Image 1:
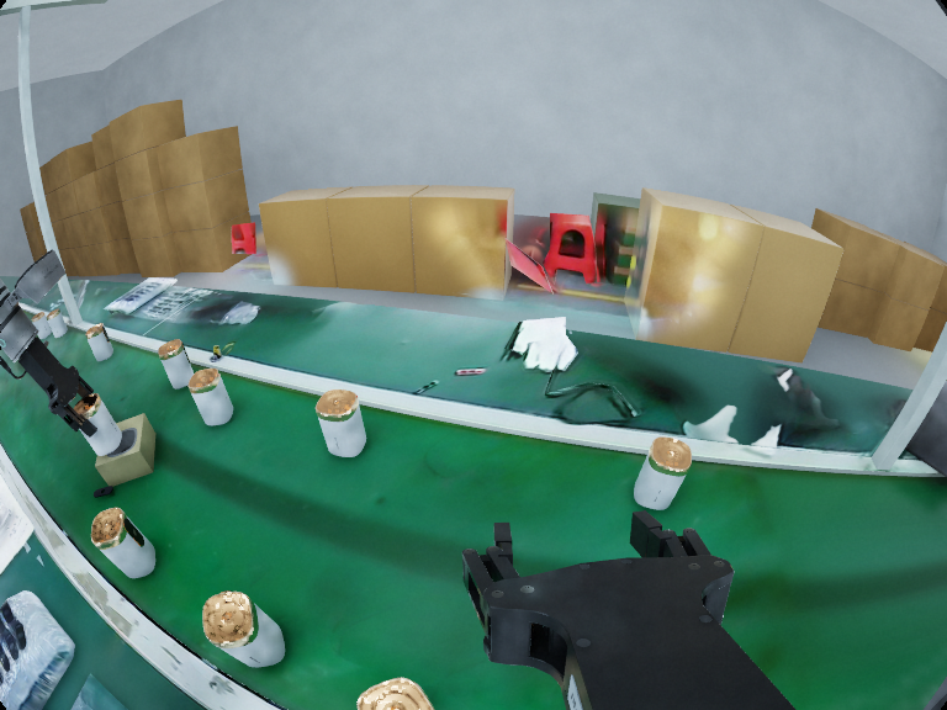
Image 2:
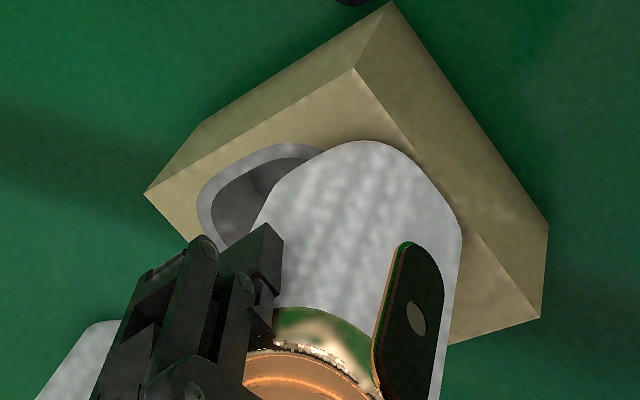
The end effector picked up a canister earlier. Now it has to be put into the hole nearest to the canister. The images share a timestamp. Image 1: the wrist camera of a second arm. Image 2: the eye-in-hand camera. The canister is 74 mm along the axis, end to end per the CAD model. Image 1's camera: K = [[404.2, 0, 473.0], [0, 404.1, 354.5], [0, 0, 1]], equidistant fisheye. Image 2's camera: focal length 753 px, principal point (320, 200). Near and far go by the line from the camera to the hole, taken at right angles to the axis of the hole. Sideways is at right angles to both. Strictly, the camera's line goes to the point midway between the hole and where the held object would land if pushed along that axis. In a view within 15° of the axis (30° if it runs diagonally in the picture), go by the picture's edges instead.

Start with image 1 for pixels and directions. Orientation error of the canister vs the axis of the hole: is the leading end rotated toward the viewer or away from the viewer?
toward
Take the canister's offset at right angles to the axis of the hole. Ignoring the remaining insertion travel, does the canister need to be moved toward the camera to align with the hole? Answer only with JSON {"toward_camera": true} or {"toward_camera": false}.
{"toward_camera": true}
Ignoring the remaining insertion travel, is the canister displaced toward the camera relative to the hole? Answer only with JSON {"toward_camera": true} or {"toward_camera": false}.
{"toward_camera": false}
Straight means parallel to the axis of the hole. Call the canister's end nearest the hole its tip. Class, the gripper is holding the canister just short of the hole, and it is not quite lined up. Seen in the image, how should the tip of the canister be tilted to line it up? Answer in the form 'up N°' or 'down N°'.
down 2°
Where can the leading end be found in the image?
(109, 443)
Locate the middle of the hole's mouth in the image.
(121, 442)
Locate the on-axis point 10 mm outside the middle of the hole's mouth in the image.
(118, 437)
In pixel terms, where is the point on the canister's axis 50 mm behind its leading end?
(92, 418)
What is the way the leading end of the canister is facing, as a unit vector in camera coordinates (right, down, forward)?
[0.05, 0.83, 0.56]
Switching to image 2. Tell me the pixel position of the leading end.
(364, 220)
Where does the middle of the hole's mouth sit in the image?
(298, 235)
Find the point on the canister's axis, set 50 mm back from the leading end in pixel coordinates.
(321, 352)
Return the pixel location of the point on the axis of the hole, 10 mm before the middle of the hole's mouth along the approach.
(287, 256)
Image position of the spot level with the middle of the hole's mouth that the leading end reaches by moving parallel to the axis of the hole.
(365, 216)
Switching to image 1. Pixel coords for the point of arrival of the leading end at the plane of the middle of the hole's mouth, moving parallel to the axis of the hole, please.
(110, 444)
